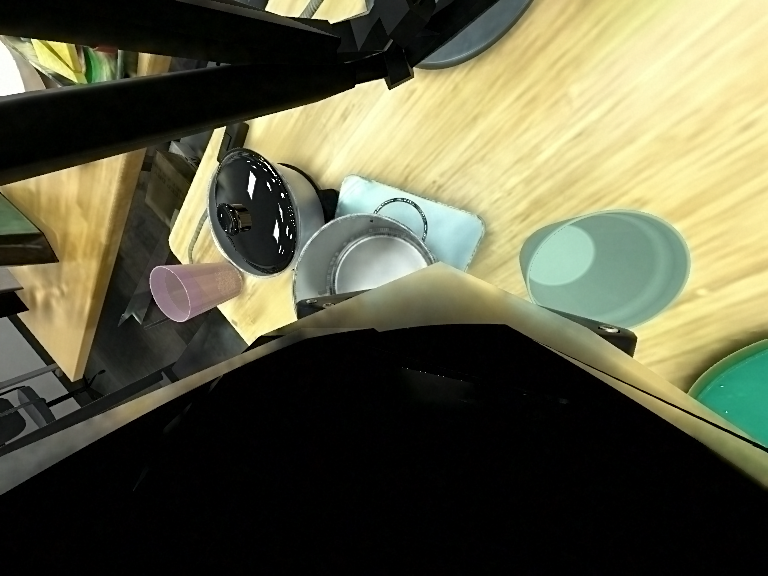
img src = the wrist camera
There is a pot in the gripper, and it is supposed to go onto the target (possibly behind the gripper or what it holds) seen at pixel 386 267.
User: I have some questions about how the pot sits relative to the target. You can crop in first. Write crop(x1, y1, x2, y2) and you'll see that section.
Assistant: crop(170, 110, 560, 500)
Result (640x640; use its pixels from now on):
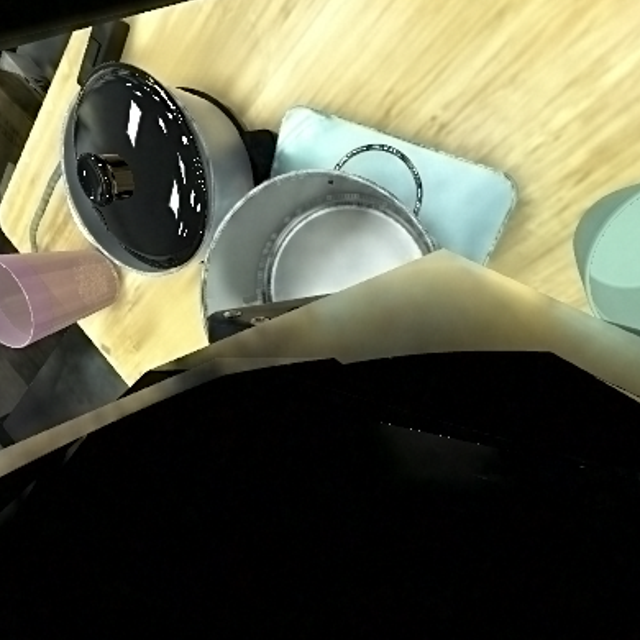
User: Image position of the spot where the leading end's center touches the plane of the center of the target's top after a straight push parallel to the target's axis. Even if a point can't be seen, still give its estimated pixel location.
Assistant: [358, 281]
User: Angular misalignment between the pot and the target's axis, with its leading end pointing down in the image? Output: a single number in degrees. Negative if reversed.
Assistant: 9.4
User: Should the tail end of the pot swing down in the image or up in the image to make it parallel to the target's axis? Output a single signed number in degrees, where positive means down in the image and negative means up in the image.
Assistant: 9.4
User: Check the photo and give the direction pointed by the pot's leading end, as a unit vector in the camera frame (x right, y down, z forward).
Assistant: [0.25, -0.13, 0.96]
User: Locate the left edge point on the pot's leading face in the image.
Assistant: [267, 282]
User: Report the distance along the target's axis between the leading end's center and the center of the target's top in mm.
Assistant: Unclear from this far: about 6 to 32 mm. A closer look would help.
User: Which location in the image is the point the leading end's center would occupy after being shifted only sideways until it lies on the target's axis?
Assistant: [344, 265]
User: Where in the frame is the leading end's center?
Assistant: [346, 290]
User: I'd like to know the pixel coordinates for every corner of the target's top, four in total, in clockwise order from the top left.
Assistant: [285, 99], [525, 179], [419, 401], [240, 313]
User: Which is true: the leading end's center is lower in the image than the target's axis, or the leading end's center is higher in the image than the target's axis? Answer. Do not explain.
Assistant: Lower
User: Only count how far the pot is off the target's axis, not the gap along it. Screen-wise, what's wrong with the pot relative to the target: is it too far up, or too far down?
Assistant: It's too far down on the screen.
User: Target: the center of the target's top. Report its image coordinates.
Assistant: [356, 258]
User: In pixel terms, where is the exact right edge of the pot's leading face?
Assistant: [436, 298]
